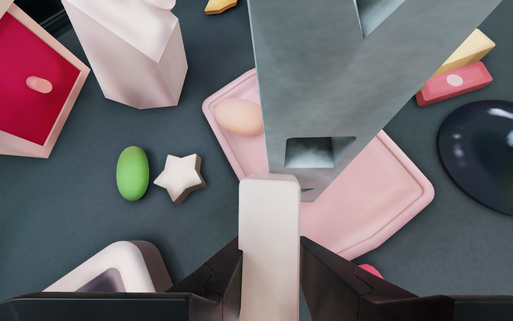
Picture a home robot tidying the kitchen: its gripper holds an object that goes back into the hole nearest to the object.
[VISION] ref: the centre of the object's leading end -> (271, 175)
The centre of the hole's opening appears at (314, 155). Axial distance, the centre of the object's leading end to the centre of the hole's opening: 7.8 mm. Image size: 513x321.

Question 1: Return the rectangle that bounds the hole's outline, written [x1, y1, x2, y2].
[284, 136, 358, 168]
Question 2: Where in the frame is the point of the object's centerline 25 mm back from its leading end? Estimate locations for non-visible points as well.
(270, 231)
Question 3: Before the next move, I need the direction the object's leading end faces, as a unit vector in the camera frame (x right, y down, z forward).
[0.02, -1.00, -0.02]
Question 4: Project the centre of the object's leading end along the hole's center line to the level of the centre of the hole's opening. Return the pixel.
(271, 159)
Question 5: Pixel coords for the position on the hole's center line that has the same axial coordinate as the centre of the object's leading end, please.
(315, 172)
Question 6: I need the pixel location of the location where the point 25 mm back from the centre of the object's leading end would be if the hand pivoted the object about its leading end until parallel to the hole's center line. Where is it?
(271, 234)
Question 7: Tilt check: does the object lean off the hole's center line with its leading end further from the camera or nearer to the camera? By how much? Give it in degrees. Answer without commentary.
22° nearer
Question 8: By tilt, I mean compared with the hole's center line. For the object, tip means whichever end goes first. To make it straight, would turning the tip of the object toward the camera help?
No
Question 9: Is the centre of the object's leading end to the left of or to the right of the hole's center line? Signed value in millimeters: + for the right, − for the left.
-18.5
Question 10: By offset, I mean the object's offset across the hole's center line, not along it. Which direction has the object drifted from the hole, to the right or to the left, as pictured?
It has drifted to the left.
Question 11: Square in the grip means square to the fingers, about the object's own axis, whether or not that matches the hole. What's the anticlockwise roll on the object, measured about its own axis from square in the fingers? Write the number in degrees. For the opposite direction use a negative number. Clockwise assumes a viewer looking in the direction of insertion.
10
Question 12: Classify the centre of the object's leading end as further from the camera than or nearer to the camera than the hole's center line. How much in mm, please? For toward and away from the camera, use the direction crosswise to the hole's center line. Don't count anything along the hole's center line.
3.4 mm further
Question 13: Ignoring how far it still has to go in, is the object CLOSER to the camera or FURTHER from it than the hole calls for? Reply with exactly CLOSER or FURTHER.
FURTHER
